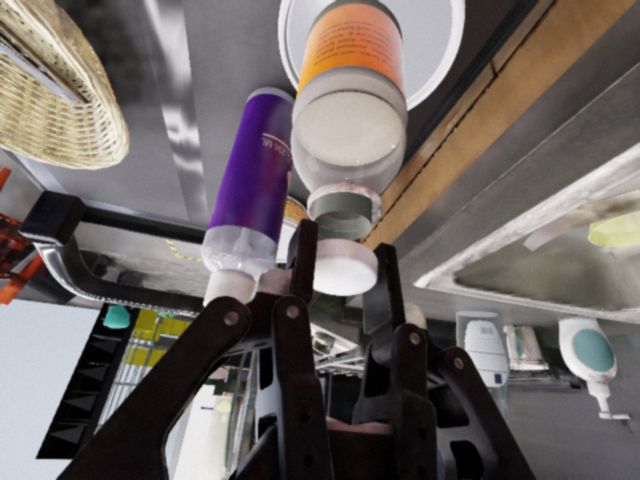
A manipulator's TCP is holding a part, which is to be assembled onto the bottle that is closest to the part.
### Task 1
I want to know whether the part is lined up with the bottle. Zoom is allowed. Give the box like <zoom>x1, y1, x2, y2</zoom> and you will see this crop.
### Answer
<zoom>240, 160, 400, 320</zoom>
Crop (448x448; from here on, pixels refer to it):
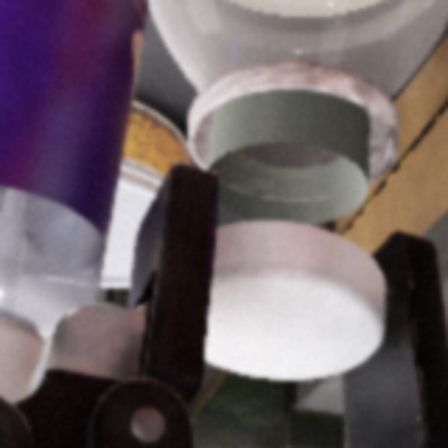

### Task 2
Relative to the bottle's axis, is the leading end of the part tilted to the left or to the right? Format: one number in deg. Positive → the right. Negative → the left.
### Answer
1

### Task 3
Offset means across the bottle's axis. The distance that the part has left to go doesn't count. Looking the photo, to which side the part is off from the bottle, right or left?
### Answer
Left

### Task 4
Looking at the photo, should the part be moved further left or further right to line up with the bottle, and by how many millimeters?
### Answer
Further right, 1.2 mm

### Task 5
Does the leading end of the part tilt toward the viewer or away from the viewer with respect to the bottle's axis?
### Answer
away

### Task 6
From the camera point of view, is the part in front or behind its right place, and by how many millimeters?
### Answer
Behind, 9.8 mm

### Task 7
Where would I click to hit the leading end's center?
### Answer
[277, 283]

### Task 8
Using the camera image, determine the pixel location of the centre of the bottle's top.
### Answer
[293, 151]

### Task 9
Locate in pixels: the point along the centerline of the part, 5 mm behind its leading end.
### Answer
[275, 309]

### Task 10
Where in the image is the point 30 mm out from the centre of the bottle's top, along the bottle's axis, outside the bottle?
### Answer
[282, 322]

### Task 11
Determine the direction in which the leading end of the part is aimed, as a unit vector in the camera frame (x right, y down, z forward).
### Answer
[0.12, -0.81, 0.58]

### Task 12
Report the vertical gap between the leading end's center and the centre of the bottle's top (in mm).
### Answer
19.5 mm

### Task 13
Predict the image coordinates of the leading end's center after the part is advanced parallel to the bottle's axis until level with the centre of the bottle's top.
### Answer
[284, 181]

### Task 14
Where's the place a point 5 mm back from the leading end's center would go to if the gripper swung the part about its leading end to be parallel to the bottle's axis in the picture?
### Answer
[275, 311]
